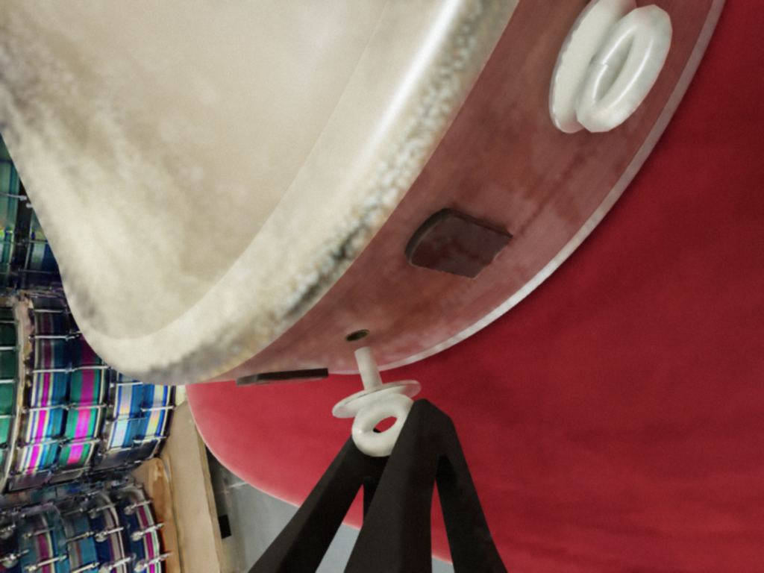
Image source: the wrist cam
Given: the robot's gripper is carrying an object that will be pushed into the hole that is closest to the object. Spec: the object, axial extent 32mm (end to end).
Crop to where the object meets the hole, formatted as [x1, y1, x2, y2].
[290, 290, 460, 460]
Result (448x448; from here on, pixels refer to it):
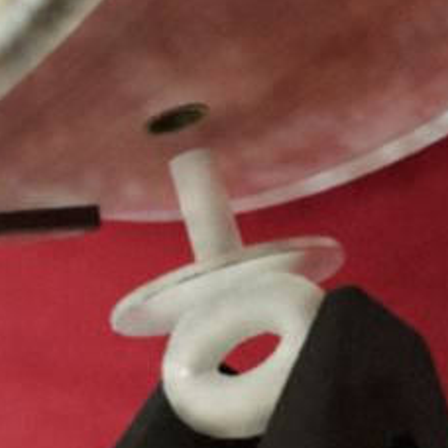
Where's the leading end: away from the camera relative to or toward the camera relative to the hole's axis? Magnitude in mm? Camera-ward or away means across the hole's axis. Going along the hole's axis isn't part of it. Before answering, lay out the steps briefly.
Leading end at (191, 158), hole at (176, 122)
Gap along the axis ≈ 2.8 mm
Pushed straight in, it lands at (184, 136)
Its miss has a component of 16.7 px away from the camera
Scale that way ≈ 2.5 px/mm
Offset = 16.7 / 2.5 = 6.7 mm
So: 6.7 mm away
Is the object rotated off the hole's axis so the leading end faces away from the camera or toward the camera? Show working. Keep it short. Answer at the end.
If it were straight, the object would be seen about 75° from end-on
It's seen about 71° from end-on
Its rear end leans 75 - 71 = 4° toward the camera, so its leading end points away from the camera
So: away
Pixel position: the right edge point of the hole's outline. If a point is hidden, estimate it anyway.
(202, 113)
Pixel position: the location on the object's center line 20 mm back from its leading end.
(239, 324)
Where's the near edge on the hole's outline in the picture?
(173, 114)
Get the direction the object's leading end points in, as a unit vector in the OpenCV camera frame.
[-0.28, -0.85, 0.44]
